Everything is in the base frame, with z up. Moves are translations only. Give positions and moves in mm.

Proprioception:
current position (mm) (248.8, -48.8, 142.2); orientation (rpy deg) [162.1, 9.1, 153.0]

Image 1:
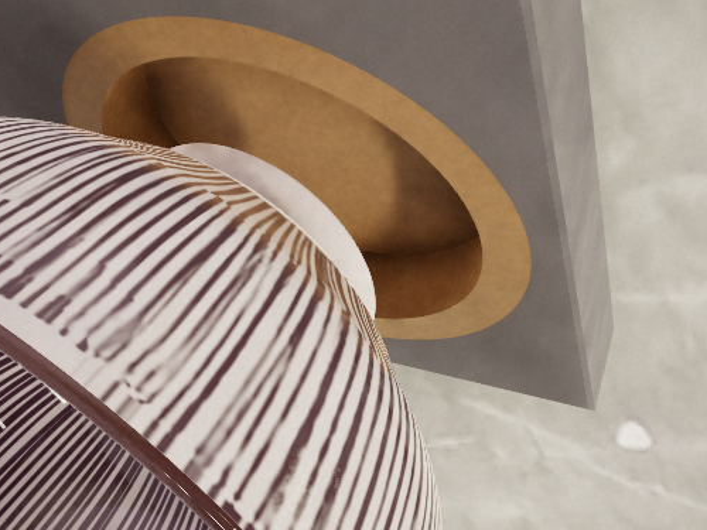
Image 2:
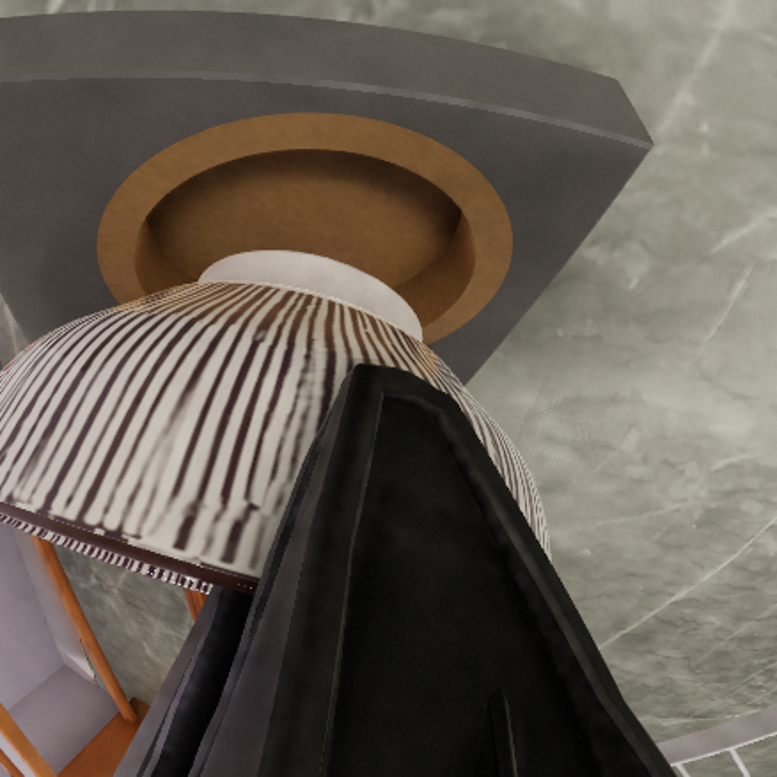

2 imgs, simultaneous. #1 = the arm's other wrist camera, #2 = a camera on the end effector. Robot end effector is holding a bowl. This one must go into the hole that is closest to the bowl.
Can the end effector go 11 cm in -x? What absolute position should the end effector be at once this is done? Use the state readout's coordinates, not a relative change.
(138.8, -48.8, 142.2)
